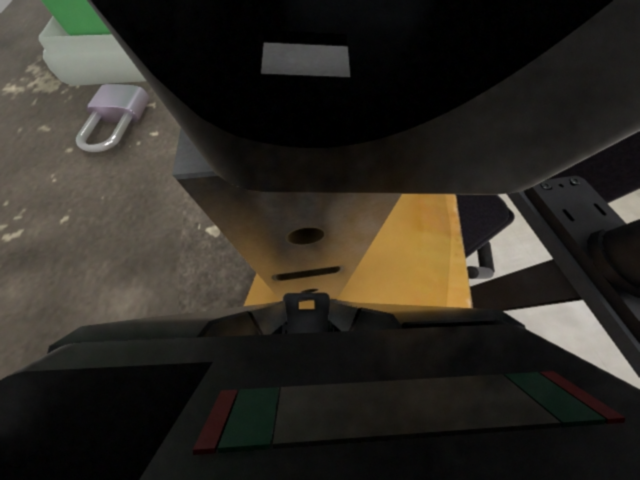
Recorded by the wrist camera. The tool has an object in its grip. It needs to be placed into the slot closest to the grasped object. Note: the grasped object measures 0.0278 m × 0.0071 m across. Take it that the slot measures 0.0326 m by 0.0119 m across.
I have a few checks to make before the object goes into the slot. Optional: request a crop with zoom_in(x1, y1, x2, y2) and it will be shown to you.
zoom_in(260, 230, 370, 340)
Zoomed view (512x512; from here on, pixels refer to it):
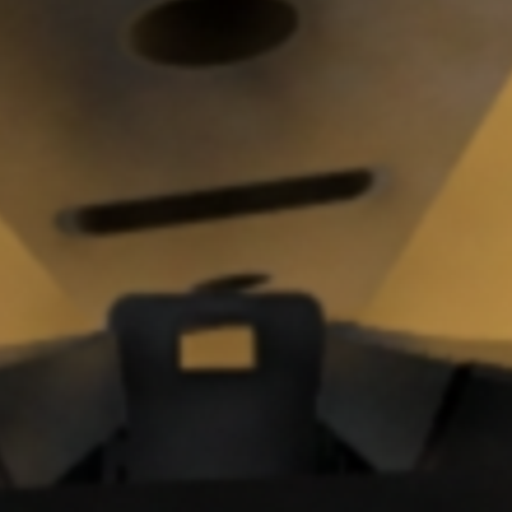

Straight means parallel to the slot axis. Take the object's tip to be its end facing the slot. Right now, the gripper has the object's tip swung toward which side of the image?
Right

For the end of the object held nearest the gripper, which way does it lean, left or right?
left

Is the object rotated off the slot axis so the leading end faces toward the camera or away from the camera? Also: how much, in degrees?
Toward, 2°

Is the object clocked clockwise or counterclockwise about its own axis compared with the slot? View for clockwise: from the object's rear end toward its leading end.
Clockwise

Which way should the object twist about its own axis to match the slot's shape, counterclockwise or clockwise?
Counterclockwise

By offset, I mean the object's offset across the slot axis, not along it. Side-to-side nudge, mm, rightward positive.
2.3 mm

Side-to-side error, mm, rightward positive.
-2.3 mm

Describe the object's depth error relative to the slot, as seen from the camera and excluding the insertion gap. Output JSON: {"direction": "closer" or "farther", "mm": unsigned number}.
{"direction": "farther", "mm": 7.9}
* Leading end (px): (216, 291)
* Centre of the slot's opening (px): (226, 203)
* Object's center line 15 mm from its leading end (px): (218, 435)
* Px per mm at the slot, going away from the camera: 2.6
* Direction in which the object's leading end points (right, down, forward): [-0.04, -0.92, 0.38]
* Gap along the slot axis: 7.6 mm
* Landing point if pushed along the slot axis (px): (207, 225)
